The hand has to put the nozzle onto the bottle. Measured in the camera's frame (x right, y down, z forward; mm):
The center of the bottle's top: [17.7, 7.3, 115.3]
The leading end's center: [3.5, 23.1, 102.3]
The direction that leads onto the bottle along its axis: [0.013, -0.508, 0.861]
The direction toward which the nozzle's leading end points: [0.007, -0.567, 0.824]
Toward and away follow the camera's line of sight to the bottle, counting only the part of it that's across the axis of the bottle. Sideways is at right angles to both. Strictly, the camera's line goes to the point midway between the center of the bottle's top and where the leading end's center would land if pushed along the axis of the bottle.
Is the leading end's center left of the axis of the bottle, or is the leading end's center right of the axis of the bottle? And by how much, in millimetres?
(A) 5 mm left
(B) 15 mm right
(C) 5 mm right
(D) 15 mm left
D

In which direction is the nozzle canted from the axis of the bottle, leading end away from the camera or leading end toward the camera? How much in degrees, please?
toward, 4 deg

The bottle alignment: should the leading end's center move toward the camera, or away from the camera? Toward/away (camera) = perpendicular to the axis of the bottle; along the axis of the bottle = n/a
toward

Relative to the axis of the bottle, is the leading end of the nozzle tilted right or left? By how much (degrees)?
0 deg
